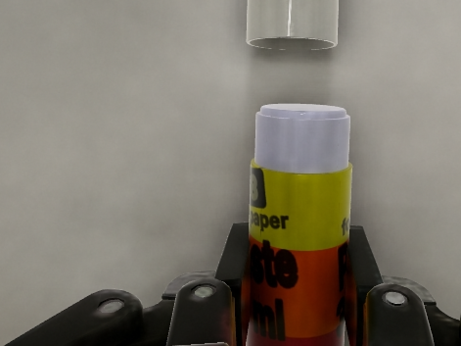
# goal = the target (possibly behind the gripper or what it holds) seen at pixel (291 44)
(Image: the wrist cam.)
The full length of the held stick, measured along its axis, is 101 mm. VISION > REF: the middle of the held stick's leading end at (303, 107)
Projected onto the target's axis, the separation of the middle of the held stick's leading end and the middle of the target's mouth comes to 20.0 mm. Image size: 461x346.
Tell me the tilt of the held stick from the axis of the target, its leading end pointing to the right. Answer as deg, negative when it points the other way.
0
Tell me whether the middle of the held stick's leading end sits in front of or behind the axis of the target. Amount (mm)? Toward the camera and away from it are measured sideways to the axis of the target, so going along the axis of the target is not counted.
Unclear from this view: probably between 22.0 mm in front and 12.0 mm in front. I'd look again from closer, or from another side.
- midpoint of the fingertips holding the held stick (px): (297, 251)
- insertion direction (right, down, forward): [0.03, -1.00, -0.01]
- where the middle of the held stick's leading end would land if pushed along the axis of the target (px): (305, 36)
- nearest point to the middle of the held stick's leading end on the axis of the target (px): (289, 106)
